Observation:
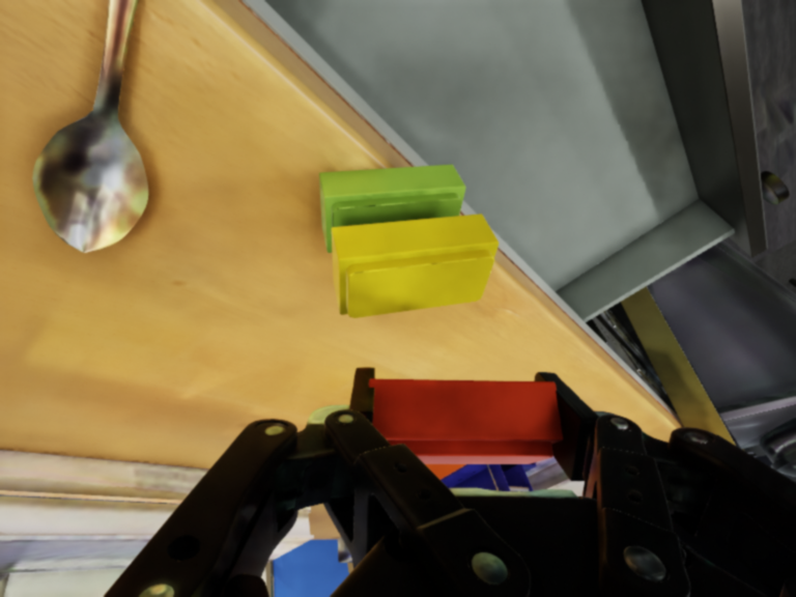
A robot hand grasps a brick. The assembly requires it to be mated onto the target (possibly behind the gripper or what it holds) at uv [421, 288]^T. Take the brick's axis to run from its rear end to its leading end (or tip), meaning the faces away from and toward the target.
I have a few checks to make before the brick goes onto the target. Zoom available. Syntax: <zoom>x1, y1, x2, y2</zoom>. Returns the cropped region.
<zoom>320, 170, 670, 520</zoom>
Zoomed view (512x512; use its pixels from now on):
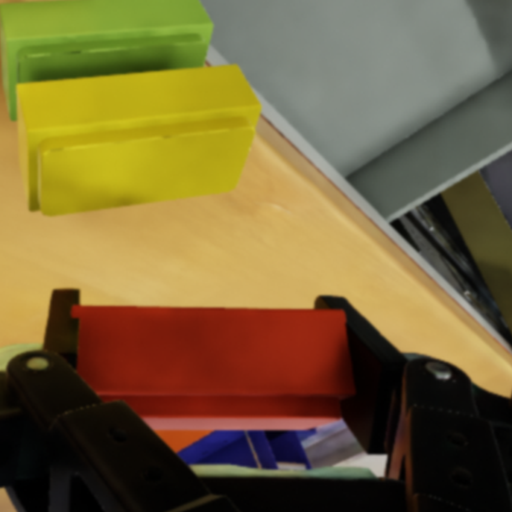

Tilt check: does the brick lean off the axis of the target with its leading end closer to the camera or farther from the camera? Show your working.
If it were straight, the brick would be seen about 65° from end-on
It's seen about 76° from end-on
Its rear end leans 76 - 65 = 11° farther from the camera, so its leading end points closer to the camera
So: Closer

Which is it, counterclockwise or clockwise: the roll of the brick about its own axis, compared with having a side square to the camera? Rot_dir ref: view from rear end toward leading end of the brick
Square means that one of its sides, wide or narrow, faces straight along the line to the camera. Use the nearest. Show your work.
Across its leading end, its midline runs from [70, 322] to [320, 326]
Square to the camera, that would run from [72, 328] to [327, 319]
So it's rolled about 12° clockwise
So: Clockwise

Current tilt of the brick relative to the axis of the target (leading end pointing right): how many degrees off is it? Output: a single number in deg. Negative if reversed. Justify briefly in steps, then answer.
Leading end at [197, 324]
20 mm back along its center line: [202, 407]
If it were straight, that would be at [225, 399]
The difference has a component of 24.4 px left
At about 4.25 px/mm, that's 24.4 / 4.25 = 5.7 mm
Its rear end leans asin(5.7 / 20) = 17° that way, so its leading end points right
So: +17

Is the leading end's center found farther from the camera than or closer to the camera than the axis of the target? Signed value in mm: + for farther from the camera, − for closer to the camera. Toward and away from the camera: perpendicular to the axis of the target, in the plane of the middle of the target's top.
+15.6

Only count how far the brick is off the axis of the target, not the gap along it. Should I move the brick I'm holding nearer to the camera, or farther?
I should move it nearer.
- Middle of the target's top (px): [147, 173]
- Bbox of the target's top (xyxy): [40, 126, 259, 219]
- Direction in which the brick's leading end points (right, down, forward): [0.00, -0.89, 0.45]
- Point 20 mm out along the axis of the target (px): [169, 231]
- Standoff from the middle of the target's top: 38.9 mm
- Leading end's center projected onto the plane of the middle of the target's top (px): [153, 207]
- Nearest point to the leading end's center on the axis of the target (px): [193, 294]
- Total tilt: 19°
